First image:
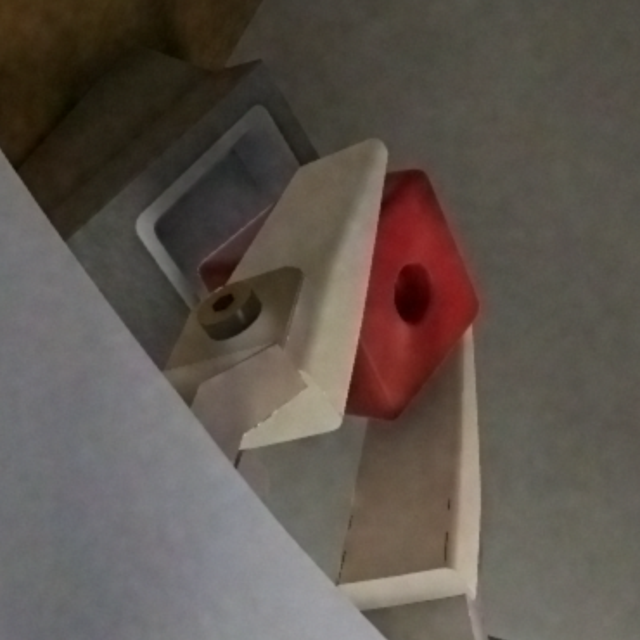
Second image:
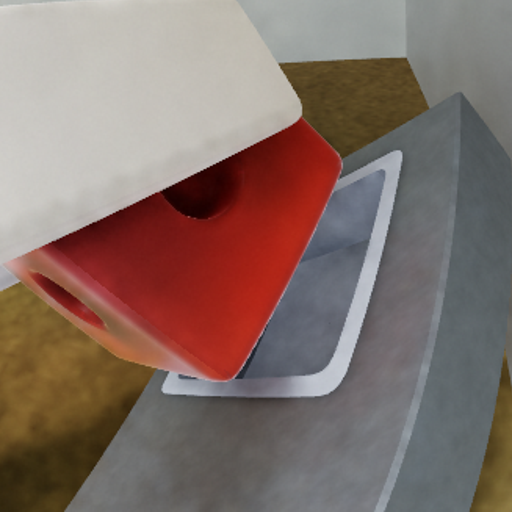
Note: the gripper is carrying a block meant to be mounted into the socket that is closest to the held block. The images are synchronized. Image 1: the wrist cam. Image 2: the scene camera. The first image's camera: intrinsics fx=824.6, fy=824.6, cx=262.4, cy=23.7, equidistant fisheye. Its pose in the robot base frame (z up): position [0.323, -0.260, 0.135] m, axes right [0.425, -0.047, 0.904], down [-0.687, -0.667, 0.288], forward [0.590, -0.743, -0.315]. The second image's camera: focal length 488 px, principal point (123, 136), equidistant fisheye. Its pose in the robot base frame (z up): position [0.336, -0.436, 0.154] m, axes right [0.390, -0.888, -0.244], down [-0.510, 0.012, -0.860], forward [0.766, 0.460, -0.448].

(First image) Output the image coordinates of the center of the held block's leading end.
(281, 290)

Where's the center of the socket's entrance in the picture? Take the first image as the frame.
(252, 239)

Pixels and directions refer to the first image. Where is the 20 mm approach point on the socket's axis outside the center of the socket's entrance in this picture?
(317, 237)

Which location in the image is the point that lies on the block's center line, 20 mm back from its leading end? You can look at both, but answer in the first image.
(354, 292)

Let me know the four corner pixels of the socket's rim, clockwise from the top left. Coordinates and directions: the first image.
(149, 226), (259, 118), (338, 248), (246, 362)

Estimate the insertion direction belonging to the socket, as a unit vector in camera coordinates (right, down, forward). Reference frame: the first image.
[-0.66, 0.21, 0.72]

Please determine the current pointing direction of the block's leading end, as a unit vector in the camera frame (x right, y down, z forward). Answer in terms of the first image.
[-0.67, 0.21, 0.71]

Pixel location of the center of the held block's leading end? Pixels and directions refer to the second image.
(230, 276)

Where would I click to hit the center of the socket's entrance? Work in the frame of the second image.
(280, 281)

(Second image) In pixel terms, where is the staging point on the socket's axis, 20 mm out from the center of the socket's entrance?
(197, 211)

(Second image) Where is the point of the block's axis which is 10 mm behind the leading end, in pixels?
(180, 234)

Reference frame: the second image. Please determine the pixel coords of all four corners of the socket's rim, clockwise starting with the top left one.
(252, 229), (388, 164), (327, 373), (173, 379)

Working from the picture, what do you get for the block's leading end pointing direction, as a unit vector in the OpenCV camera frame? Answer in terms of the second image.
[0.75, 0.66, 0.05]

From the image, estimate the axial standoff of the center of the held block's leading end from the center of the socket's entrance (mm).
12.5 mm

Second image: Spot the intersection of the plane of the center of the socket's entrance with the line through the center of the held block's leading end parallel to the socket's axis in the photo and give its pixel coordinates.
(286, 321)

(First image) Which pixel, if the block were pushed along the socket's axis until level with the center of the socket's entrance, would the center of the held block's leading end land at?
(242, 288)

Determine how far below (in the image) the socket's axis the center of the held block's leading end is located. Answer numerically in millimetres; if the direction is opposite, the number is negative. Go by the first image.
10.9

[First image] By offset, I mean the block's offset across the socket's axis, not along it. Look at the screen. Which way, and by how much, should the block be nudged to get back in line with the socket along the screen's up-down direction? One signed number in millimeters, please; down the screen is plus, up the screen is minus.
-10.9 mm

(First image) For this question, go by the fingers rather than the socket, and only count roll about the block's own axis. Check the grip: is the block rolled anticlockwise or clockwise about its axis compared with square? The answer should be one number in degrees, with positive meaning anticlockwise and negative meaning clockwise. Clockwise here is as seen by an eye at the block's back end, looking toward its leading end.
-8

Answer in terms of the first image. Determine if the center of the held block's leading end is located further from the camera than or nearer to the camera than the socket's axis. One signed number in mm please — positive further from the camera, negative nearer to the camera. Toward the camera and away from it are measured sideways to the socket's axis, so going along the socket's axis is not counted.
-2.8

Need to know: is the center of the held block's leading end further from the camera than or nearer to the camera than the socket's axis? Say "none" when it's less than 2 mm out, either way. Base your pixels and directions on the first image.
Nearer

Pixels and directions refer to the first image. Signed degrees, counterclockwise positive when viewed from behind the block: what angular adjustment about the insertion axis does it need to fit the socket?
+8

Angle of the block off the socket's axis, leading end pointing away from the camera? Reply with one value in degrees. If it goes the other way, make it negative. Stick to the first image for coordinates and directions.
0

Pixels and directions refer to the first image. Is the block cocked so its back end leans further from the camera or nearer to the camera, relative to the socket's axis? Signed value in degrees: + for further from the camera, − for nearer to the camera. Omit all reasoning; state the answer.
0

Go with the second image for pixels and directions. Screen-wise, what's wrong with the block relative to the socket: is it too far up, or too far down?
It's too far down on the screen.

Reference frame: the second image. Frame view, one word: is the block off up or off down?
down

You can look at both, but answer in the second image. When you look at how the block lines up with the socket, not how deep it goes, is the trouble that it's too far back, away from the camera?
No

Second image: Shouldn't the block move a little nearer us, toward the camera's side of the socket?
No
